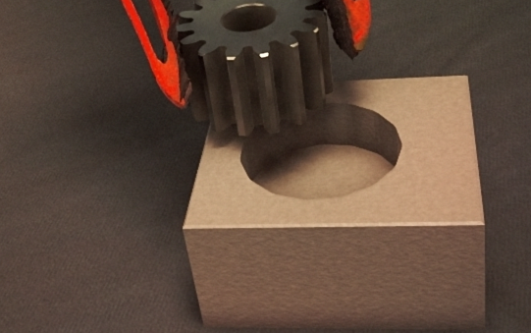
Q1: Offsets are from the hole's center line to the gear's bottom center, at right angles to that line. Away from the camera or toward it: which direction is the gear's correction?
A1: Toward the camera.

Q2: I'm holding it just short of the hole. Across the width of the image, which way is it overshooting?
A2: To the left.

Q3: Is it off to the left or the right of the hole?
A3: left

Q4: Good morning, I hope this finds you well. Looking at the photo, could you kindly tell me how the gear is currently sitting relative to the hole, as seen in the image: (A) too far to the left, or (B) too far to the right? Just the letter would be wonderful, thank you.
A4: A
